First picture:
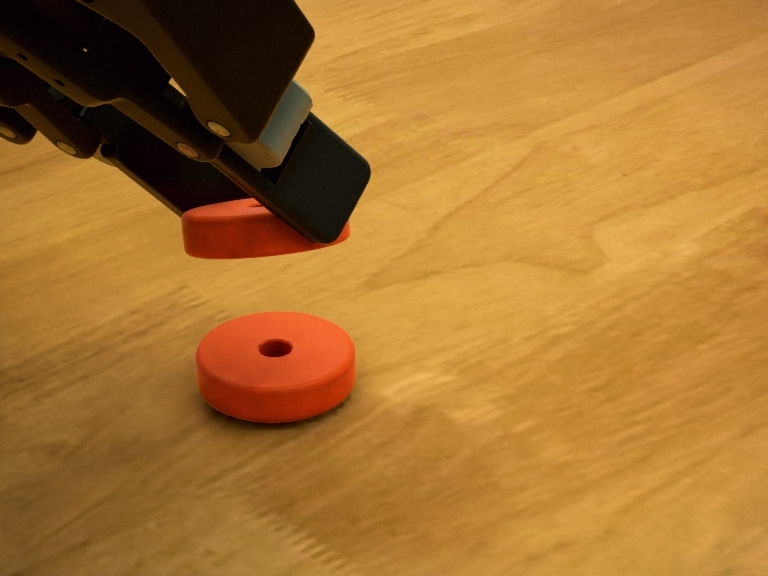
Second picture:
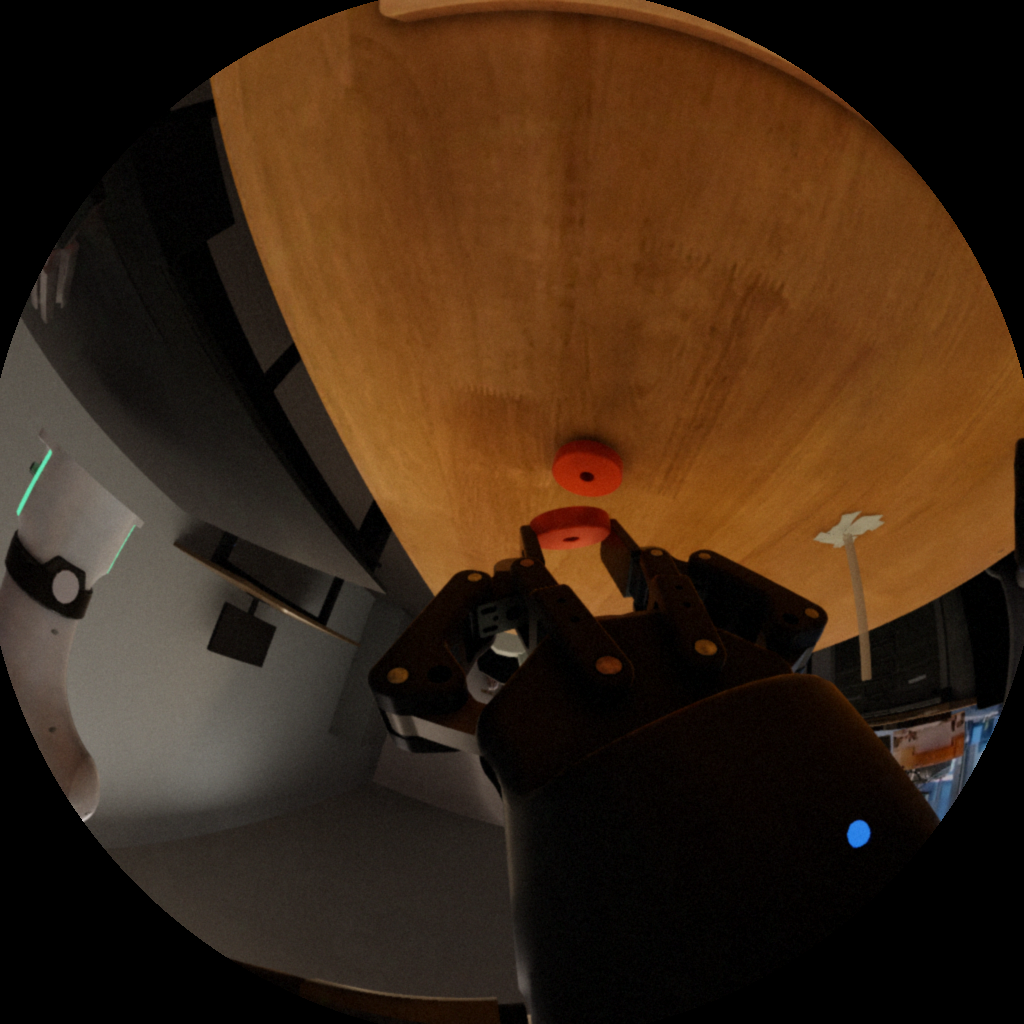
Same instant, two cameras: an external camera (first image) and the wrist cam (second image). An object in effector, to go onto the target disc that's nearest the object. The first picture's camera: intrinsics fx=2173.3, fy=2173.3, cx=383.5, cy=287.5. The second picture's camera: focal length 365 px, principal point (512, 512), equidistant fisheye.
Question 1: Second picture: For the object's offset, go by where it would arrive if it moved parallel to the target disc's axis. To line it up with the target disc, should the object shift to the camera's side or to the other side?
the other side
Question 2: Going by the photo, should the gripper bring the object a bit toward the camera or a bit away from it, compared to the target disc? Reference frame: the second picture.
A bit away from the camera, 5.3 mm.
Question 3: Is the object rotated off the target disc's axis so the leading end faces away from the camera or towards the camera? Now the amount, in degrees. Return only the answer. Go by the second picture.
11° towards
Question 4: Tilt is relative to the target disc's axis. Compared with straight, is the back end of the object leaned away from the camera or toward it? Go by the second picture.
Away from the camera
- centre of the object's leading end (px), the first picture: (268, 246)
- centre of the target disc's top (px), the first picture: (275, 347)
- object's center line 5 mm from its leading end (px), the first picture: (265, 224)
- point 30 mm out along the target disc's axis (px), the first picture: (270, 234)
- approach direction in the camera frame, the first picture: [0.01, 0.88, 0.48]
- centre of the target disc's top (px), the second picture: (586, 477)
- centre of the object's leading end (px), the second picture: (568, 520)
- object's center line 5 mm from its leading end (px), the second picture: (570, 530)
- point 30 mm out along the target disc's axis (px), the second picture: (578, 526)
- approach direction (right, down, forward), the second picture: [0.25, -0.84, 0.49]
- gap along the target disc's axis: 30.5 mm
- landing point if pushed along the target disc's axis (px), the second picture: (578, 469)
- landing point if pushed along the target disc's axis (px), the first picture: (273, 363)
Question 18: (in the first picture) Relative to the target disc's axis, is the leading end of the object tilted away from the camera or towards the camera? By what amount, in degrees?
20° towards
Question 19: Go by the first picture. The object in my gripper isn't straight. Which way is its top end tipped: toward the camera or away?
Away from the camera.
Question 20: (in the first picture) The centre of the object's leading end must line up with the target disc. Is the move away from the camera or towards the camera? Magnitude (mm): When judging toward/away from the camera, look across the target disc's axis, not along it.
7.1 mm away
